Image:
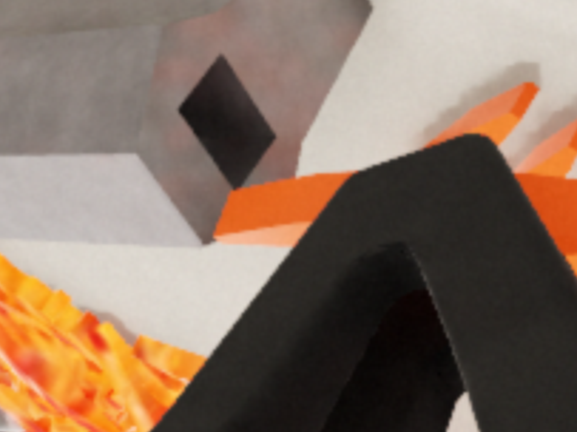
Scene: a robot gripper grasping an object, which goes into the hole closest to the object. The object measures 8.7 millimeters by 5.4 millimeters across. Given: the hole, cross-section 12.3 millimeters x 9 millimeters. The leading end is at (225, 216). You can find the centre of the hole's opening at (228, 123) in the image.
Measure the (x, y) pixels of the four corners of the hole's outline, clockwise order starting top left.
(221, 52), (276, 136), (236, 193), (177, 109)
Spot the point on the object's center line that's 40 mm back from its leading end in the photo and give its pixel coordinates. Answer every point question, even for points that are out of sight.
(557, 222)
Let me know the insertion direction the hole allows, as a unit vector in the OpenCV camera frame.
[-0.76, -0.04, 0.65]
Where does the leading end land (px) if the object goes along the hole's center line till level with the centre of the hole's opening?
(186, 215)
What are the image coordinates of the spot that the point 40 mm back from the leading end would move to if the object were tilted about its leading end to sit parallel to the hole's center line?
(556, 225)
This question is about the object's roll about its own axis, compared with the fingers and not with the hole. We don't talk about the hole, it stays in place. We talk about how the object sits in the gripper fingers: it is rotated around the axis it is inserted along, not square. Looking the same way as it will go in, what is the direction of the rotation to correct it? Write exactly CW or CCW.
CW
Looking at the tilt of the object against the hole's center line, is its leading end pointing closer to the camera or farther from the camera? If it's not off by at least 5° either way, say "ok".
ok
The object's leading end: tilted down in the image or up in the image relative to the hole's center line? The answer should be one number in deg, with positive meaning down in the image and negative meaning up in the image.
0.4
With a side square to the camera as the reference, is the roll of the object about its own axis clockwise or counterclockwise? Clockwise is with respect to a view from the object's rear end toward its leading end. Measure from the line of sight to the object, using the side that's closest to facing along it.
clockwise
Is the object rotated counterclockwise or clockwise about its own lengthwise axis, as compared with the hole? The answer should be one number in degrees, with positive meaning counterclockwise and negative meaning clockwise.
15.1
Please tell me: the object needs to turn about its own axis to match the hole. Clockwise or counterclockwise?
clockwise
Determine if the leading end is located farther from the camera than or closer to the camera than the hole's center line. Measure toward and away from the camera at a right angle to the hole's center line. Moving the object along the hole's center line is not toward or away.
closer
